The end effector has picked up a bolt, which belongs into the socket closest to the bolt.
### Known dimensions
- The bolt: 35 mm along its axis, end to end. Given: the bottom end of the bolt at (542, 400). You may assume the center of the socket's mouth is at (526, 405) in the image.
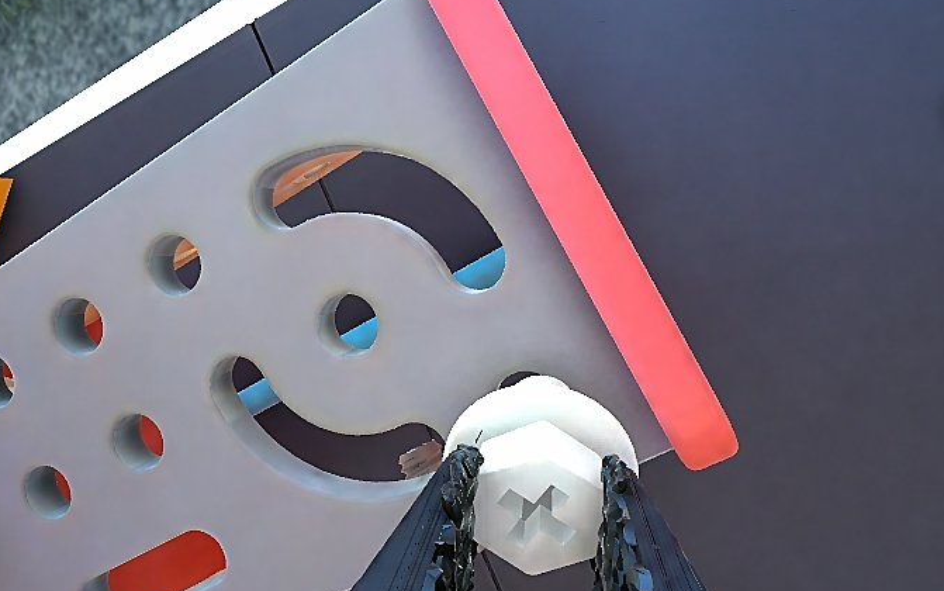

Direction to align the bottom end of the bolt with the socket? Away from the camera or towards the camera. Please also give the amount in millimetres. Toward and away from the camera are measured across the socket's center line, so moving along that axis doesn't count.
away, 3.6 mm
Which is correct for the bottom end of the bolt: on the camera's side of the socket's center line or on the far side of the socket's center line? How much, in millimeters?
camera's side, 3.6 mm
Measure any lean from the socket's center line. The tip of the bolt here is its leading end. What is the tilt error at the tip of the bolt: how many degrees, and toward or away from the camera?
11° toward the camera
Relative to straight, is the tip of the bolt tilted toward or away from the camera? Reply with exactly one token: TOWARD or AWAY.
TOWARD
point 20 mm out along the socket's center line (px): (515, 436)
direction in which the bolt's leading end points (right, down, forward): [0.13, -0.28, 0.95]
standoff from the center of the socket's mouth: 4.6 mm
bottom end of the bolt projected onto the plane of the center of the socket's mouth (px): (544, 394)
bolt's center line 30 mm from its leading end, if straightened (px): (528, 455)
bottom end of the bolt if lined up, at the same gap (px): (524, 411)
